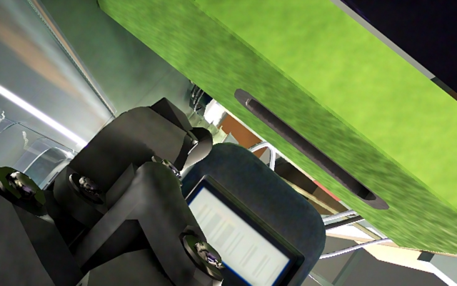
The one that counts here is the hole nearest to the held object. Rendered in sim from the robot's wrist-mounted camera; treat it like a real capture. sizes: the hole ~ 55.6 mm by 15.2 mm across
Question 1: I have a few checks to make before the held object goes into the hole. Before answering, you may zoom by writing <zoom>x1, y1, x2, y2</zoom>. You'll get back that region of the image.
<zoom>170, 36, 420, 286</zoom>
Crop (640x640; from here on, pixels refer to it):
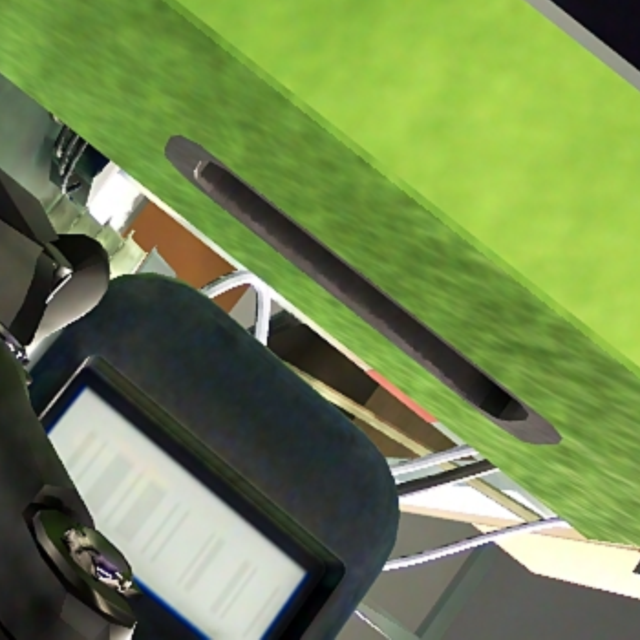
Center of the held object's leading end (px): (280,364)
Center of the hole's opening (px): (356,293)
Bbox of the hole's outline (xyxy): [189, 153, 540, 422]
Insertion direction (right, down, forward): [0.61, -0.77, 0.18]
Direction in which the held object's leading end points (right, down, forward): [0.61, -0.75, 0.26]
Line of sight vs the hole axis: 75°
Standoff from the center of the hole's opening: 14.7 mm
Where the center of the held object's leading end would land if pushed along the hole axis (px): (344,280)
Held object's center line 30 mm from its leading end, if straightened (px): (141,547)
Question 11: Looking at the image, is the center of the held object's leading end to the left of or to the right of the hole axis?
Left
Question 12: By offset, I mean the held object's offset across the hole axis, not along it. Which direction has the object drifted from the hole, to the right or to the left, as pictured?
It has drifted to the left.
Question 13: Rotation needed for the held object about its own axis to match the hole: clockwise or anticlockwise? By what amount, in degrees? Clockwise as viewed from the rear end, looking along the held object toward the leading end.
Anticlockwise, 8°
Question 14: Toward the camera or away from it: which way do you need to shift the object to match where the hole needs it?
Away
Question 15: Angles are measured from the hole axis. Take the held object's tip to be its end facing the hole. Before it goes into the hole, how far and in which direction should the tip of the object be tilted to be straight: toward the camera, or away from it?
5° toward the camera
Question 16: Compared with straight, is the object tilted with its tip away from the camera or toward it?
It's tilted with its tip away from the camera.
